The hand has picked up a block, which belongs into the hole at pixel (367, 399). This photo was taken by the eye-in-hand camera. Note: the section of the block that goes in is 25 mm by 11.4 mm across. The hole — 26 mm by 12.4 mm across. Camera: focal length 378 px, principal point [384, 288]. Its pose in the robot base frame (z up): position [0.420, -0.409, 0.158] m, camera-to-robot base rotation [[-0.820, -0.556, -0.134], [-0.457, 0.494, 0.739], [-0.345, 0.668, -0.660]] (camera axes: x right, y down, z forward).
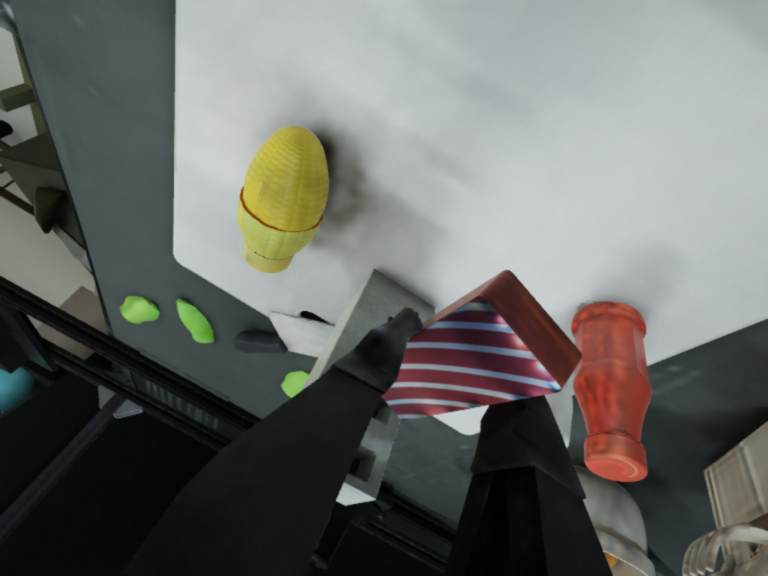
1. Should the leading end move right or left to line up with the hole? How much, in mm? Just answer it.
right, 7.4 mm
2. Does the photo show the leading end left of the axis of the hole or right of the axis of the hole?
left
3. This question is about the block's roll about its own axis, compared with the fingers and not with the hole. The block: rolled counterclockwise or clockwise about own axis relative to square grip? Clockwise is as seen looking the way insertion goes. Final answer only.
clockwise
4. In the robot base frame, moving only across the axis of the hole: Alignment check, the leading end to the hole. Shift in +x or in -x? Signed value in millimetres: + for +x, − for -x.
-4.6
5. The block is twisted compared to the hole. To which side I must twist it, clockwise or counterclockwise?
Counterclockwise
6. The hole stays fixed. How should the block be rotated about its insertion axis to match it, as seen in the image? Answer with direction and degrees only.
counterclockwise 22 degrees
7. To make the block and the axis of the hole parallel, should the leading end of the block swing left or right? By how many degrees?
left, 5°
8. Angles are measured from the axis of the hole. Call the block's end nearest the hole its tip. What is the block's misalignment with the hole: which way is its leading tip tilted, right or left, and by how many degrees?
Right, 5 degrees
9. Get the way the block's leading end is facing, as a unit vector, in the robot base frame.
[-0.01, 0.98, -0.18]
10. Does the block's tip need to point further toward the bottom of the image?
Yes
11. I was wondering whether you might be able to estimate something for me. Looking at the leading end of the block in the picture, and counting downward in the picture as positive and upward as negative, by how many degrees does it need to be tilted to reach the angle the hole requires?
+9°
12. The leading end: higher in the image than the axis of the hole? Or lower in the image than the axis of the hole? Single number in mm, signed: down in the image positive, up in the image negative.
5.6
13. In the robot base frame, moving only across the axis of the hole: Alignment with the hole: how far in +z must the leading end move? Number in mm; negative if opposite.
-8.0
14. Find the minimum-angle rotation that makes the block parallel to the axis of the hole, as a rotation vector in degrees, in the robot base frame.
[10, 0, -1]
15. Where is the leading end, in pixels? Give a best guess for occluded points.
[390, 385]
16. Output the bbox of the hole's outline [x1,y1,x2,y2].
[338, 374, 394, 425]
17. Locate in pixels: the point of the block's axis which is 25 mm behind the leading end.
[420, 372]
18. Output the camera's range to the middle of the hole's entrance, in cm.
18.2 cm
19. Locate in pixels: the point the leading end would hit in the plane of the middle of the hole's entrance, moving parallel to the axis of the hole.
[352, 409]
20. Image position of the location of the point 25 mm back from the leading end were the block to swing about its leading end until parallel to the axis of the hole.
[426, 361]
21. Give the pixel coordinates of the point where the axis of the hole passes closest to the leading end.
[406, 374]
